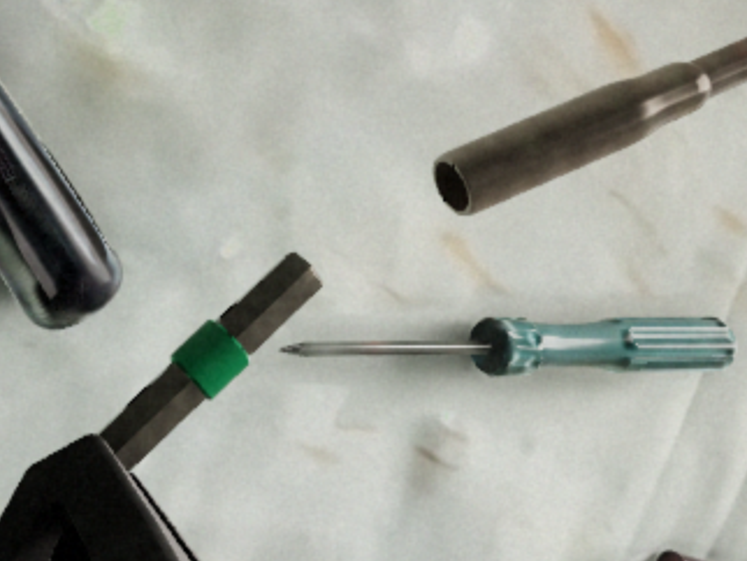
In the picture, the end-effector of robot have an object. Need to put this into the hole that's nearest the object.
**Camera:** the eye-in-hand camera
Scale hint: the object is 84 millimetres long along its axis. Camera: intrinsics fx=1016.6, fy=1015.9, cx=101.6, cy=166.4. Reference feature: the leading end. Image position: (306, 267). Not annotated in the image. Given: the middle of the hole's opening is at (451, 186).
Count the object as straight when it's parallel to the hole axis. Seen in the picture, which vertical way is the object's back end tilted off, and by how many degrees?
Down, 19°

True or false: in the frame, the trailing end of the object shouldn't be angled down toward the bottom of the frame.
True

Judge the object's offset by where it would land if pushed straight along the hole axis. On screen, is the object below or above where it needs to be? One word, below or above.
below

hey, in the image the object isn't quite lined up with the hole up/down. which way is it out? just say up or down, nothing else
down

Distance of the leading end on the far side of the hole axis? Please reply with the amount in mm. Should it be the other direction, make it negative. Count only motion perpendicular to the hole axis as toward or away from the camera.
-0.8
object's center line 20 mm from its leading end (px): (224, 345)
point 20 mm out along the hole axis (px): (355, 227)
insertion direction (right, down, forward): [0.92, -0.36, 0.17]
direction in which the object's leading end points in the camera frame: [0.74, -0.66, 0.15]
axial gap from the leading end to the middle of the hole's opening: 31.5 mm
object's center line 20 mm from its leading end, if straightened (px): (204, 311)
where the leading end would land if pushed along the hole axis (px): (460, 200)
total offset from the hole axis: 3.1 mm
